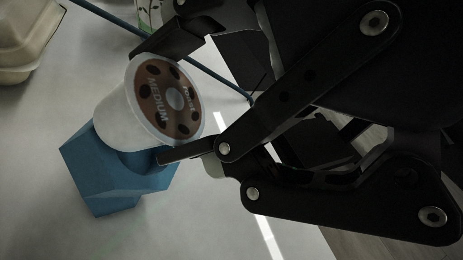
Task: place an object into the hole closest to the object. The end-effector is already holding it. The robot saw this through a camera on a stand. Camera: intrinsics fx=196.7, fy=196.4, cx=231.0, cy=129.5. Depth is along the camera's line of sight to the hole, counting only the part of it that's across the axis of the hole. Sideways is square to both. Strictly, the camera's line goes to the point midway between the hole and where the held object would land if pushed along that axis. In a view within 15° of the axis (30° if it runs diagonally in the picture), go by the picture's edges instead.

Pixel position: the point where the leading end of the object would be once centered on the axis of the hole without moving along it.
[149, 142]

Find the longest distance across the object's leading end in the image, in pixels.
63

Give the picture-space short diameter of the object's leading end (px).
51

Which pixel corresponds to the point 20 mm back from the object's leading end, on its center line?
[144, 113]

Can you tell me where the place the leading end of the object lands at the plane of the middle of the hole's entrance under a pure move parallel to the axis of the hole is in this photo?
[122, 125]

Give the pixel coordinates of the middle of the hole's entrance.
[147, 143]

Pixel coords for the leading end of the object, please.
[124, 123]

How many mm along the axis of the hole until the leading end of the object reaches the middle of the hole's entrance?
3 mm

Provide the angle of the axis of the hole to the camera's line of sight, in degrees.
38

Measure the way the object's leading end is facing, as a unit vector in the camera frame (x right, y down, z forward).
[-0.83, 0.28, 0.47]

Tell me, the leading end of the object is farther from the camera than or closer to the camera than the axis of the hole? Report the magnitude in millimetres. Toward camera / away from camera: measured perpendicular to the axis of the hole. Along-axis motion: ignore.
10 mm closer
